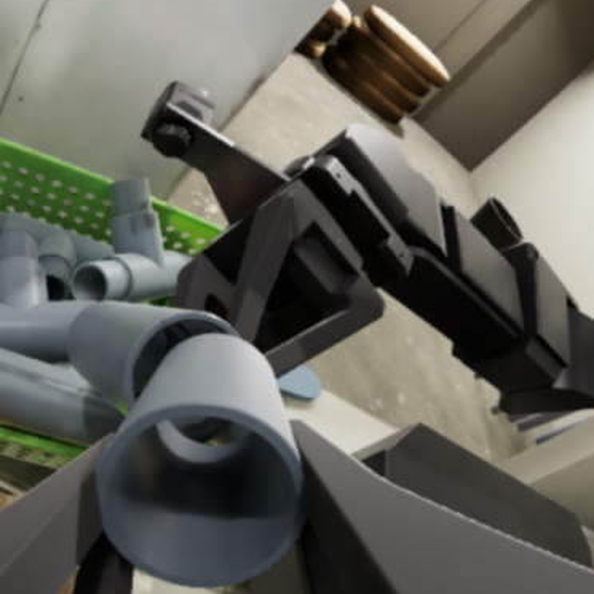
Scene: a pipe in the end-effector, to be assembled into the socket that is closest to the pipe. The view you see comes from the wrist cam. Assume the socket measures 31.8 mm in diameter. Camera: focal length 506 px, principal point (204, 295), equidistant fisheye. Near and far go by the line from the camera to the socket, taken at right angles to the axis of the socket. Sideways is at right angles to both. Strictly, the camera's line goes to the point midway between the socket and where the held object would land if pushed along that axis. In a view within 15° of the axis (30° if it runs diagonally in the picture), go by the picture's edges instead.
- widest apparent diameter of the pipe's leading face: 124 px
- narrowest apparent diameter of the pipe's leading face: 118 px
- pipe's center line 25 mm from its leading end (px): (210, 429)

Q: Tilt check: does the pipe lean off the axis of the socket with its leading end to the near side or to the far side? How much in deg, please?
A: 24 deg to the far side

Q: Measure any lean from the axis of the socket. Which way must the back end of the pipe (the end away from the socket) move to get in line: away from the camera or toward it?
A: Away from the camera
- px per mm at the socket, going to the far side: 3.3
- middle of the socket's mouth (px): (191, 380)
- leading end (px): (214, 394)
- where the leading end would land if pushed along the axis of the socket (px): (190, 383)
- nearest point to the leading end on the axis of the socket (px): (215, 391)
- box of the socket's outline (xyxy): [133, 320, 243, 438]

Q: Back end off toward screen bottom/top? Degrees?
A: Toward screen bottom, 15°

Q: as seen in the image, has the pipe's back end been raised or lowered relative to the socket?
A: it's been lowered.
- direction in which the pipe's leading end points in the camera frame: [0.06, -0.09, 0.99]
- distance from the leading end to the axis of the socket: 1 mm
